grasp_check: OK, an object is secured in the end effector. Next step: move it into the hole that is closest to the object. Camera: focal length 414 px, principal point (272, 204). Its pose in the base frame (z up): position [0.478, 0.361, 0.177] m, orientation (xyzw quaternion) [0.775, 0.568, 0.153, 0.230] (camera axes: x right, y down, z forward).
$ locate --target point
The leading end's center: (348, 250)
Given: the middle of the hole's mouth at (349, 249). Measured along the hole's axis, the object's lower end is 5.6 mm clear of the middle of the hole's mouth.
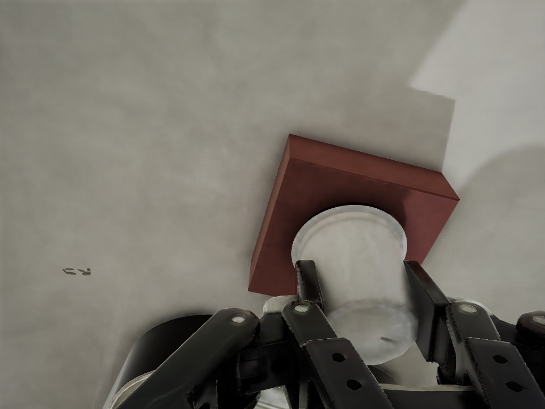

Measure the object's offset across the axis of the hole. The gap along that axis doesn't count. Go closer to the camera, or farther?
Farther.

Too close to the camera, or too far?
Too close.

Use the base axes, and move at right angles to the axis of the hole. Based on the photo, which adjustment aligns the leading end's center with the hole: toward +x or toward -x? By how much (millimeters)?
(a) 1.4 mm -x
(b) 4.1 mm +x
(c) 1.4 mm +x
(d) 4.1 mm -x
b

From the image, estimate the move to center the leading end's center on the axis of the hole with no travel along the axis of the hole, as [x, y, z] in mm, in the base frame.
[4.1, 0.2, 0.0]

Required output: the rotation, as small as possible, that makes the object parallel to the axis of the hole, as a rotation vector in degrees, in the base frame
[0, -2, 0]

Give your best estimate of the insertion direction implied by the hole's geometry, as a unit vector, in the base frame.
[0.00, 0.00, -1.00]

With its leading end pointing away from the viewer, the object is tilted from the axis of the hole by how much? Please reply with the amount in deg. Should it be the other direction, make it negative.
-2

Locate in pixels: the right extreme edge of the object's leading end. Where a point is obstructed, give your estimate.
(406, 239)

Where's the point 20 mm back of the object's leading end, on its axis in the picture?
(355, 282)

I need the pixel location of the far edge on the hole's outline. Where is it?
(357, 289)

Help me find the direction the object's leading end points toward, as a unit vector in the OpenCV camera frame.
[0.01, -0.56, 0.83]

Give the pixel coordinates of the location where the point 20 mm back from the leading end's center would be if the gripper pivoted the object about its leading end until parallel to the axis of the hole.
(354, 281)

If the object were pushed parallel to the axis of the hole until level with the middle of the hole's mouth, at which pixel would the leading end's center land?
(346, 242)

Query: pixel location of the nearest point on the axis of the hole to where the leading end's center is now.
(350, 257)

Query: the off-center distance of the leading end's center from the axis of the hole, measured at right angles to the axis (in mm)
4.1 mm
